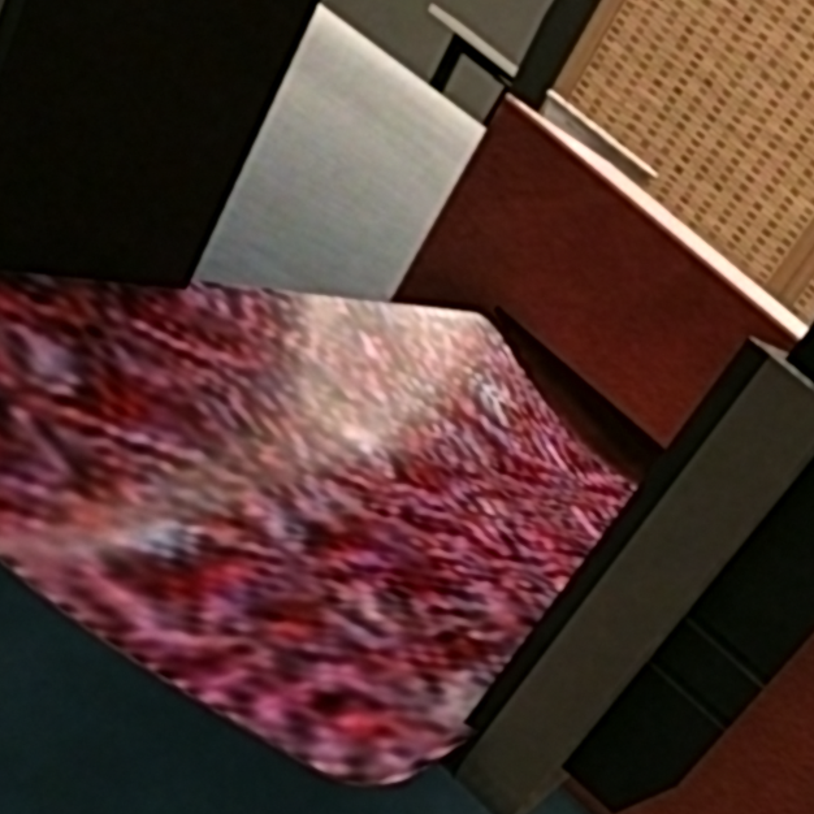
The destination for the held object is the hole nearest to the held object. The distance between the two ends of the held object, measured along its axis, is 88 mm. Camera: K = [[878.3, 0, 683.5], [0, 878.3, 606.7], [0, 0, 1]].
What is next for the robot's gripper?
It's lined up and straight, so push it straight in.
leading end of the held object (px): (607, 446)
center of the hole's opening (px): (617, 443)
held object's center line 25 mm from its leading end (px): (527, 458)
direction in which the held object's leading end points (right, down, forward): [0.32, -0.23, 0.92]
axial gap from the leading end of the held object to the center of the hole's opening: 3.9 mm
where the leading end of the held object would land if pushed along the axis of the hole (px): (616, 445)
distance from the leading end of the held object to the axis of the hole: 0.3 mm
